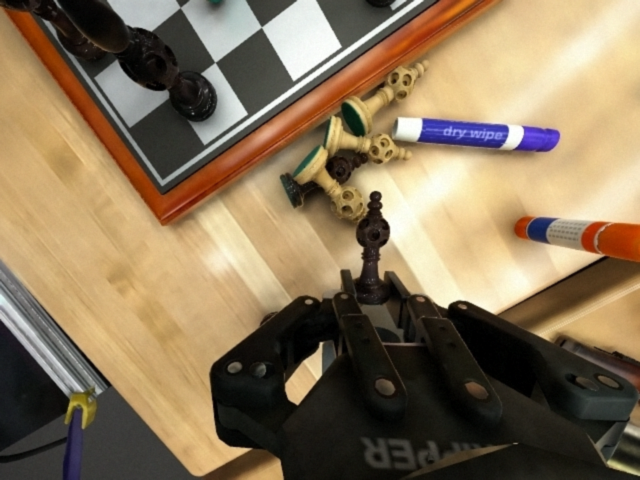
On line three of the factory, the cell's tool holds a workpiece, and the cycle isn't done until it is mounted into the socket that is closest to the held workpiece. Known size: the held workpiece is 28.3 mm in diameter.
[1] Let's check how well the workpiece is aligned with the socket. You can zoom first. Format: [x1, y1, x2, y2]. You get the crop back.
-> [220, 200, 470, 450]
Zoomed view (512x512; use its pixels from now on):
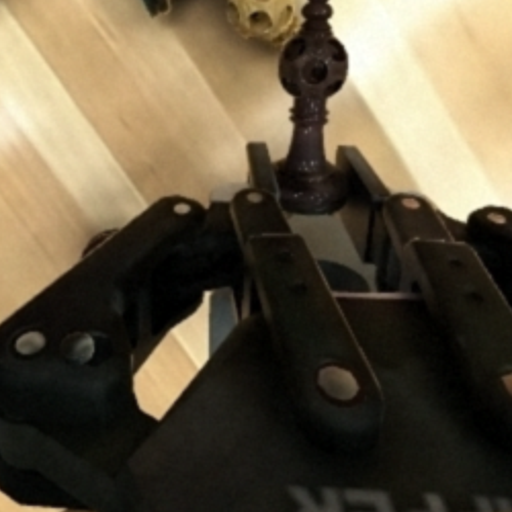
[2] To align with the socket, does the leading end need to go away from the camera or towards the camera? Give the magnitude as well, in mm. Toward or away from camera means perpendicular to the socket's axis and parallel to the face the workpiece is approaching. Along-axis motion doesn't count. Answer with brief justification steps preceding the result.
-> Leading end at (303, 195), socket at (321, 283)
Gap along the axis ≈ 26.5 mm
Pushed straight in, it lands at (300, 269)
Its miss has a component of 10.5 px away from the camera
Scale that way ≈ 1.67 px/mm
Offset = 10.5 / 1.67 = 6.3 mm
Answer: 6.3 mm towards
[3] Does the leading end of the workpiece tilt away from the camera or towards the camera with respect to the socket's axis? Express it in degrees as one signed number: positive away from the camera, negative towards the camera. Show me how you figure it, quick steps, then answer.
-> If it were straight, the workpiece would be seen about 67° from end-on
It's seen about 65° from end-on
Its tail end leans 67 - 65 = 2° towards the camera, so its leading end points away from the camera
Answer: +2
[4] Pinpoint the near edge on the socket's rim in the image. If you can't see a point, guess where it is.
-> (321, 312)
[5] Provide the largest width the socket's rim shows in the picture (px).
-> 95
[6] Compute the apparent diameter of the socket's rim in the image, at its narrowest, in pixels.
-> 51
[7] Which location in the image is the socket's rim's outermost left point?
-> (275, 276)
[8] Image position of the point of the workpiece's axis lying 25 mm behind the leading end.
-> (307, 123)
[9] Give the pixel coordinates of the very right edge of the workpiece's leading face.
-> (348, 201)
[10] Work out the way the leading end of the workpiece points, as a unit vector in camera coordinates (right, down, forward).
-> [-0.01, 0.98, 0.21]
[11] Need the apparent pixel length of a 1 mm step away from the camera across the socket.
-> 1.8
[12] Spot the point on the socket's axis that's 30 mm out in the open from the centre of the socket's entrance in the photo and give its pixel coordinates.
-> (326, 195)
